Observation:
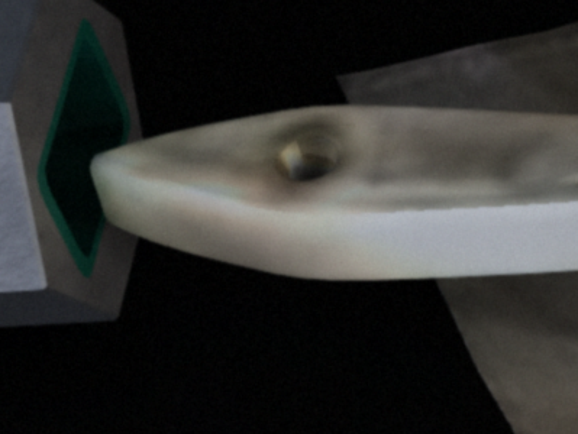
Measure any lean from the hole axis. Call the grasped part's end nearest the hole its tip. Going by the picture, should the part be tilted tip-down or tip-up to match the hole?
tip-down
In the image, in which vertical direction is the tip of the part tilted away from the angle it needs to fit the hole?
Up
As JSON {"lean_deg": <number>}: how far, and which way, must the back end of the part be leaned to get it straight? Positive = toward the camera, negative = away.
{"lean_deg": 2.4}
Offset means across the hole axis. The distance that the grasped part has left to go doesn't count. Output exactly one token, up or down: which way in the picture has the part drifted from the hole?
down
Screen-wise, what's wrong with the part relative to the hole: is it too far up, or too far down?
It's too far down on the screen.
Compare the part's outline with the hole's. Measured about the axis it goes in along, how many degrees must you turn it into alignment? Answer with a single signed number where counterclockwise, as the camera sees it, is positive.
+3.1 degrees
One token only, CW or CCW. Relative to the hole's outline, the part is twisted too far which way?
CW
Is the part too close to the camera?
Yes.
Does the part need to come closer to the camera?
No.
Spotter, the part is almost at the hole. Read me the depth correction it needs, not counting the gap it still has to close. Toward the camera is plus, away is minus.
-5 mm
